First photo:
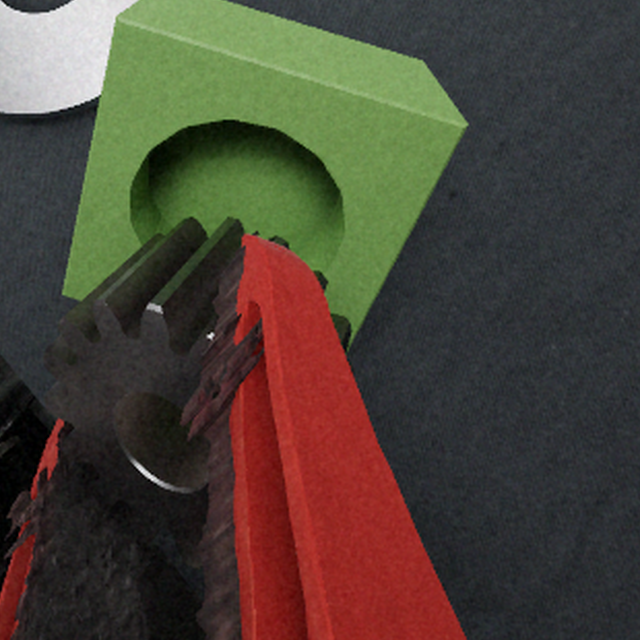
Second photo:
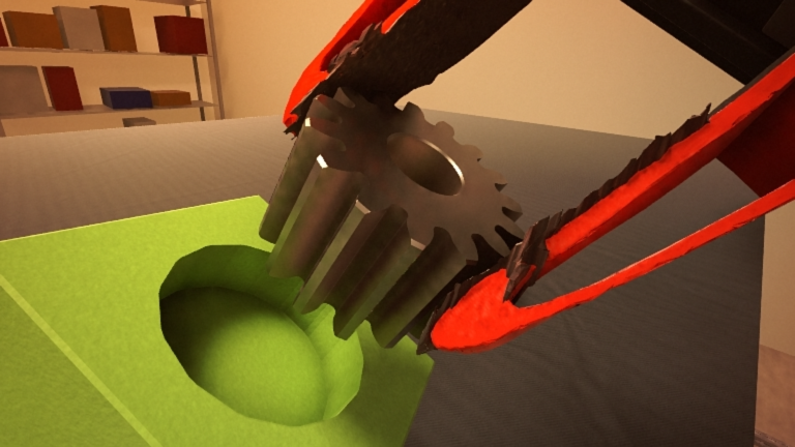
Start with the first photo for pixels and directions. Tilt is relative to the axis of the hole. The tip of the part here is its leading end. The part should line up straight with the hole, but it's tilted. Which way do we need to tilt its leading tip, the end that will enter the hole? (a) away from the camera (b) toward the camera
b
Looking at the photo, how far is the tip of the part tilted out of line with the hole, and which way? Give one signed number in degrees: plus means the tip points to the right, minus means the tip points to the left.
17°
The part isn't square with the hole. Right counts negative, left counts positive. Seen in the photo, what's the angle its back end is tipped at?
17°
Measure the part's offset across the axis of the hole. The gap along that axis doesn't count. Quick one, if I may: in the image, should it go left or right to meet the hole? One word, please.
left
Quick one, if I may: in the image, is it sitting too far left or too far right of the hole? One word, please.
right
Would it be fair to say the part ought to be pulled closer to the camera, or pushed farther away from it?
pulled
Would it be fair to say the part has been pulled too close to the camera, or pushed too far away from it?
pushed
